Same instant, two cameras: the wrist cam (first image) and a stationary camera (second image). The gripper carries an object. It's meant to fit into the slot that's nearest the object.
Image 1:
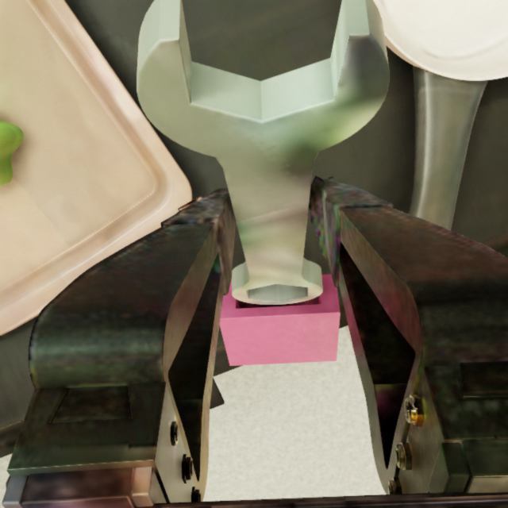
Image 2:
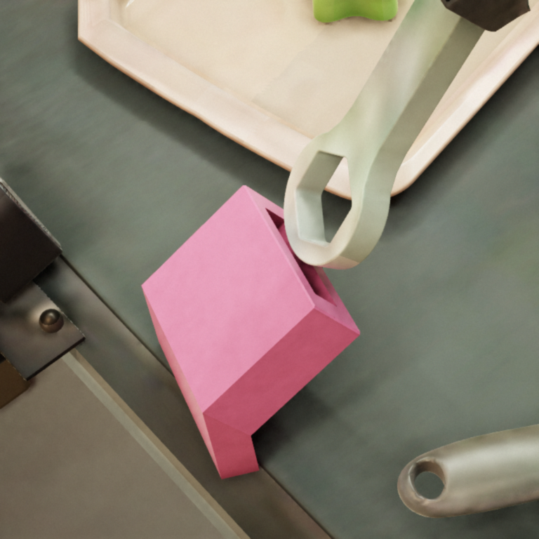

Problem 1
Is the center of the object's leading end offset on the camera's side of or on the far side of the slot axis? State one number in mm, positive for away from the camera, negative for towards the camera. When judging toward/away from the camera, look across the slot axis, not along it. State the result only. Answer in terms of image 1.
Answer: 0
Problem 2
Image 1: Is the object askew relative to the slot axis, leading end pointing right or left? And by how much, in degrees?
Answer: 0°
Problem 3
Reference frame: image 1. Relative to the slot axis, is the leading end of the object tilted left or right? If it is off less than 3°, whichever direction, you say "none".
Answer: none
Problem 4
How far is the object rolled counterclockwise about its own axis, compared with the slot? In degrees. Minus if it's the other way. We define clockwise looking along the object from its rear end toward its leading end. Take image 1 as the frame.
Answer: 0
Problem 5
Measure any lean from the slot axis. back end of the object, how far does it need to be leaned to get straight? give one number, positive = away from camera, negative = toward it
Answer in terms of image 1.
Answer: +20°
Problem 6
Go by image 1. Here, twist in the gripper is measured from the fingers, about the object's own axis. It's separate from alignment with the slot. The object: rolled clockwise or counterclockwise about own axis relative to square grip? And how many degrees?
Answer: clockwise, 1°
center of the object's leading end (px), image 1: (277,294)
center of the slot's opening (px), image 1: (277,296)
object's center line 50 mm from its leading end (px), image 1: (275,257)
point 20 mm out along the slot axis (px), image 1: (275,269)
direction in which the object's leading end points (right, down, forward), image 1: [0.06, 0.33, 0.94]
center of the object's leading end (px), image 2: (305,251)
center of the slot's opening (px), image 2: (300,256)
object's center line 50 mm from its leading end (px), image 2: (392,109)
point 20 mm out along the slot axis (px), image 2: (351,207)
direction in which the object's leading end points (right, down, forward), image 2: [-0.45, 0.74, 0.50]
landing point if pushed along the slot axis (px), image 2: (300,255)
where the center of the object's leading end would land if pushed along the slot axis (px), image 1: (277,297)
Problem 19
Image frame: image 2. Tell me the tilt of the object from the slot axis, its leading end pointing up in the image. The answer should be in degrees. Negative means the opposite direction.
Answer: -13
